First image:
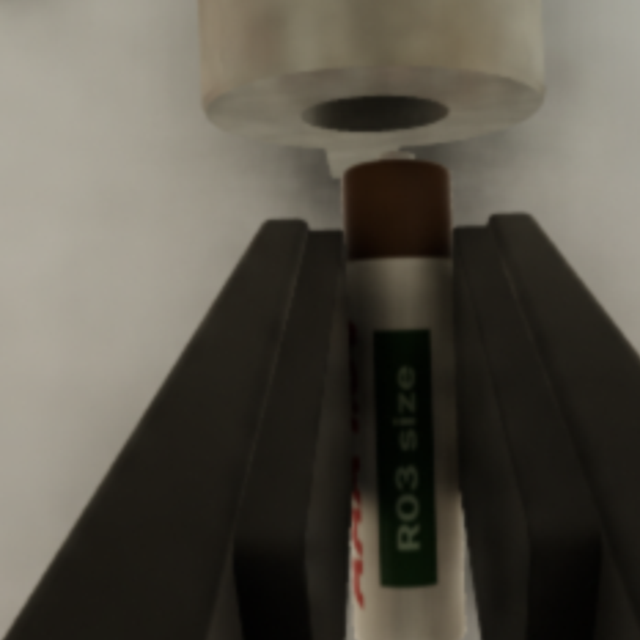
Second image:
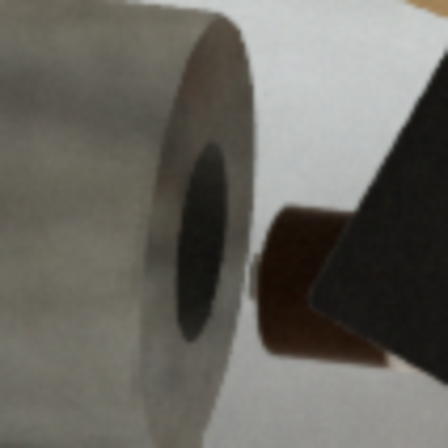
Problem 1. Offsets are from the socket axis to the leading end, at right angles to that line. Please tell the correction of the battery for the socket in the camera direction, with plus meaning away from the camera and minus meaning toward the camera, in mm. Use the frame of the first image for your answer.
-2.8 mm

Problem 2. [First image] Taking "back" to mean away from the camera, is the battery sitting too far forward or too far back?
too far back

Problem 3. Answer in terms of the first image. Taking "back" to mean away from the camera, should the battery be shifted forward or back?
forward

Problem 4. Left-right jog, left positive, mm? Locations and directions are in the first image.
1.7 mm

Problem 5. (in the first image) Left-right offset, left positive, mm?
-1.7 mm

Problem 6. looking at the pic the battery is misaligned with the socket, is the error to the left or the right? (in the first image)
to the right
